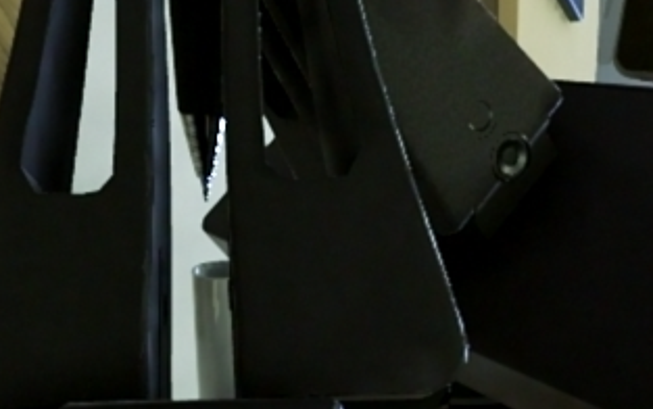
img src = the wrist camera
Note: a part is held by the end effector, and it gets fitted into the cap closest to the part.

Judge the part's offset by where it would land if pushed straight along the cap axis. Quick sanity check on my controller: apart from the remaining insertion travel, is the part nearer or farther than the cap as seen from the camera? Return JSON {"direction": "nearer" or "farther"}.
{"direction": "nearer"}

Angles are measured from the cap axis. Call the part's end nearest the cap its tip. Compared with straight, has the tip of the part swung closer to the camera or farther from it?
farther

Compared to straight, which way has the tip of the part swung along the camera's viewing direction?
Away from the camera

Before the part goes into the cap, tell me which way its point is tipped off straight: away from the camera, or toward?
Away

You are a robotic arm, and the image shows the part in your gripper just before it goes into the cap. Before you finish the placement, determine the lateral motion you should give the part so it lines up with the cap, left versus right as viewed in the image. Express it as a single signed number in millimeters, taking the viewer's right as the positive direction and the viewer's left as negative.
+1.8 mm

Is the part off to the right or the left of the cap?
It's off to the left.
